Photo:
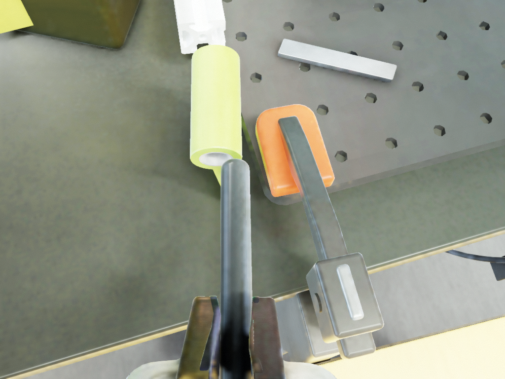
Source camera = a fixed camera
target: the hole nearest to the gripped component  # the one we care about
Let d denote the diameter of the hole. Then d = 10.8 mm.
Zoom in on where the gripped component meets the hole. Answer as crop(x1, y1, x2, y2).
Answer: crop(160, 140, 320, 300)
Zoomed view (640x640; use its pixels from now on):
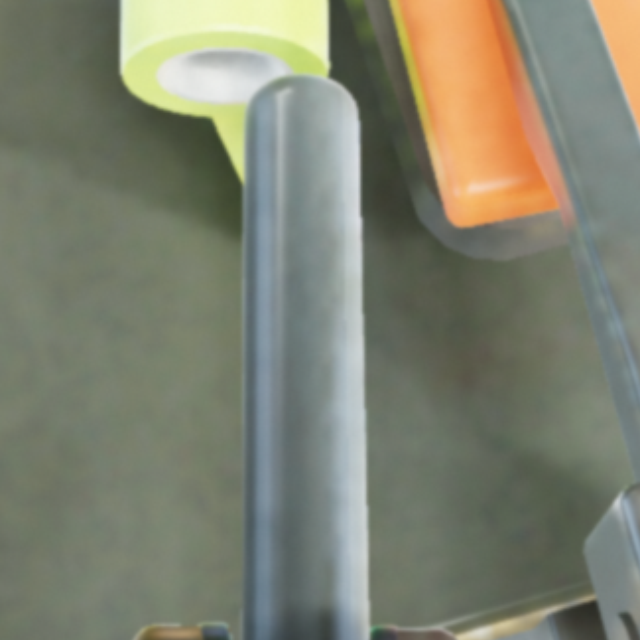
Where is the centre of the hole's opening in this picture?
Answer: (225, 76)
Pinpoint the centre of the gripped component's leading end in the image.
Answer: (301, 87)
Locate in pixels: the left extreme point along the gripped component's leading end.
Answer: (248, 87)
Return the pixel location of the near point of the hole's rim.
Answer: (223, 50)
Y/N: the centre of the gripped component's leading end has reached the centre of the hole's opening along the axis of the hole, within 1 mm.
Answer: no
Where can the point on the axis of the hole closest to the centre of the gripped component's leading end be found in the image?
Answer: (225, 105)
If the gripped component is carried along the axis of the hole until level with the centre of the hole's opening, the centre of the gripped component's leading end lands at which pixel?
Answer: (300, 58)
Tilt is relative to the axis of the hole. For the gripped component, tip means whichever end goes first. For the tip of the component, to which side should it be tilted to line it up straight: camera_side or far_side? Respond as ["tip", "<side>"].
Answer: ["tip", "camera_side"]
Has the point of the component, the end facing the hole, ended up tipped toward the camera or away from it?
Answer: Away from it
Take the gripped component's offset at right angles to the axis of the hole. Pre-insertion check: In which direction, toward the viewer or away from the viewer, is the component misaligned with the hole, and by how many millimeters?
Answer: Toward the viewer, 4 mm
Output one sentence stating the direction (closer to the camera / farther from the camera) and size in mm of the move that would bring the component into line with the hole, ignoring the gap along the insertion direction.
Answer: Move it 4 mm farther from the camera.
